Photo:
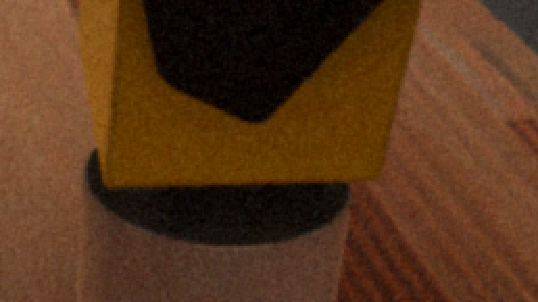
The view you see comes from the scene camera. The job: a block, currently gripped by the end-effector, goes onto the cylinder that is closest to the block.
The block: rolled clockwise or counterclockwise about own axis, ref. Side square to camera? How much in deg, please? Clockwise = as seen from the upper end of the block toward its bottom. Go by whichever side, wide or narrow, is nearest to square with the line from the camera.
14° counterclockwise

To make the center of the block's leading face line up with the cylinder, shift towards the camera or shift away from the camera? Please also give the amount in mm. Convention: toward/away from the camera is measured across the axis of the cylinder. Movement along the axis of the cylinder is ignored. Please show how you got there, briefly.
Bottom at (221, 108), cylinder at (217, 175)
Gap along the axis ≈ 7.2 mm
Pushed straight on, it lands at (215, 165)
Its miss has a component of 9.9 px away from the camera
Scale that way ≈ 4.29 px/mm
Offset = 9.9 / 4.29 = 2.3 mm
=> 2.3 mm towards

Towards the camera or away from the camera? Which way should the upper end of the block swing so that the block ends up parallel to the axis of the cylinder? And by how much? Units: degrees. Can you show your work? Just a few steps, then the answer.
If it were straight, the block would be seen about 63° from end-on
It's seen about 55° from end-on
Its upper end leans 63 - 55 = 8° towards the camera, so its bottom points away from the camera
=> 8° away

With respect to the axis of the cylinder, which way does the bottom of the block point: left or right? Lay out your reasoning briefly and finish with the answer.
Bottom at (221, 108)
10 mm back along its center line: (231, 31)
If it were straight, that would be at (229, 24)
The difference has a component of 3.3 px right
At about 9.4 px/mm, that's 3.3 / 9.4 = 0.4 mm
Its upper end leans asin(0.4 / 10) = 2° that way, so its bottom points left
=> left
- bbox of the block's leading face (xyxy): [76, 34, 380, 192]
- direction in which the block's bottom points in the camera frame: [-0.04, 0.71, 0.70]
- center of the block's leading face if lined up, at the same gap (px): (222, 117)
